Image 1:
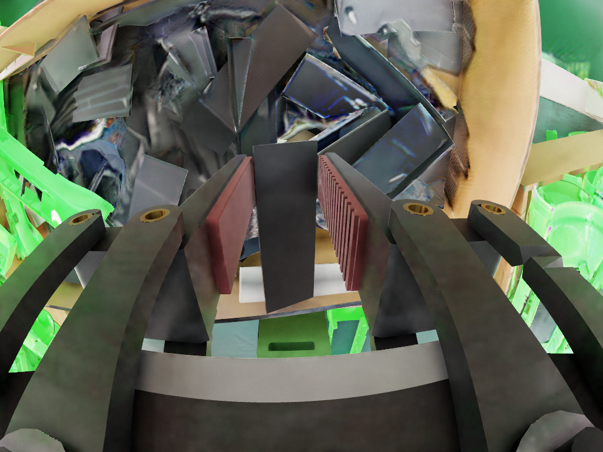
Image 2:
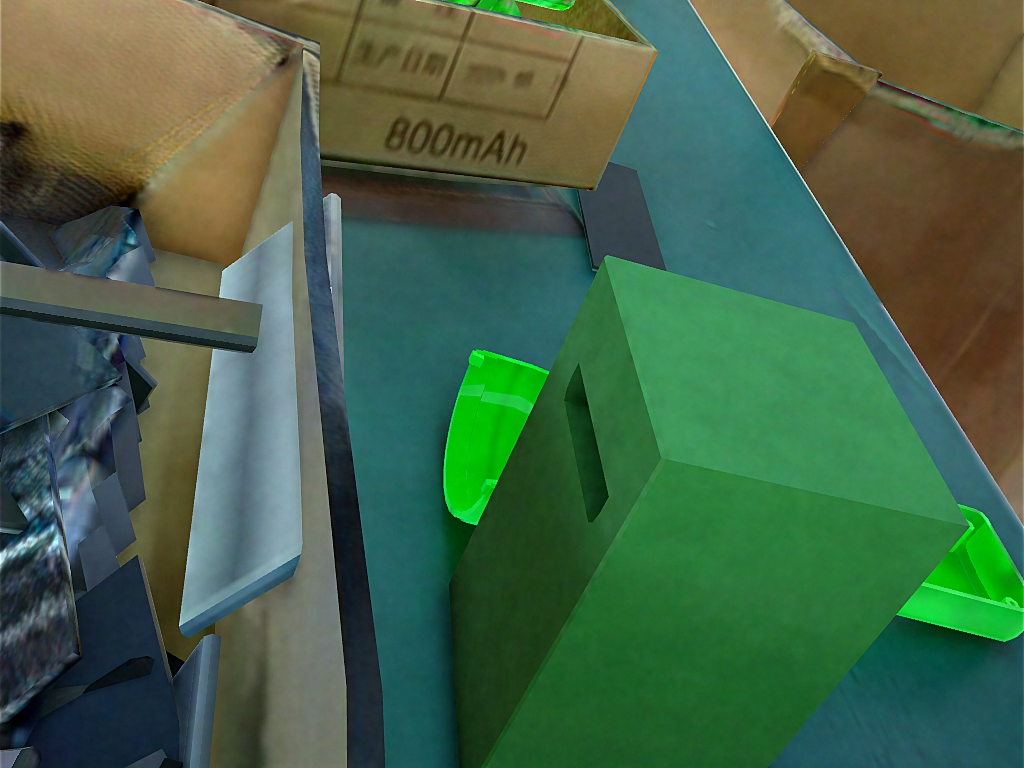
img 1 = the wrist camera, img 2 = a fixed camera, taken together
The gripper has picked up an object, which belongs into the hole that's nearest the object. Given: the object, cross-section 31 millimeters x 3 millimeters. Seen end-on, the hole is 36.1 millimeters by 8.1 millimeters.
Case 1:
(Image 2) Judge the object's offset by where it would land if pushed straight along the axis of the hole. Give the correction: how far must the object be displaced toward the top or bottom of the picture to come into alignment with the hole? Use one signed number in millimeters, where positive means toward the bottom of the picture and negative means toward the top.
+6 mm

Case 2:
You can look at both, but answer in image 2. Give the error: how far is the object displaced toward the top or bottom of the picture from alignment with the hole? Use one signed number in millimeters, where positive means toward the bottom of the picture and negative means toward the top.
-6 mm

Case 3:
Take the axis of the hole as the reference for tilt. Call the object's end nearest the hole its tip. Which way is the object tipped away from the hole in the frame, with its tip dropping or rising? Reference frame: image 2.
rising

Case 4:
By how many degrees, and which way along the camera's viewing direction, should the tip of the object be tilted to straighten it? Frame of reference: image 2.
3° away from the camera

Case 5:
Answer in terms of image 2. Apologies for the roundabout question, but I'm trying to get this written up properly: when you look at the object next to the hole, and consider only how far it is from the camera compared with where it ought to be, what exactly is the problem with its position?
It's too close to the camera

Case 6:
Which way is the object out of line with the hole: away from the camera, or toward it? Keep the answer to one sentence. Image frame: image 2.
It is out of line toward the camera.
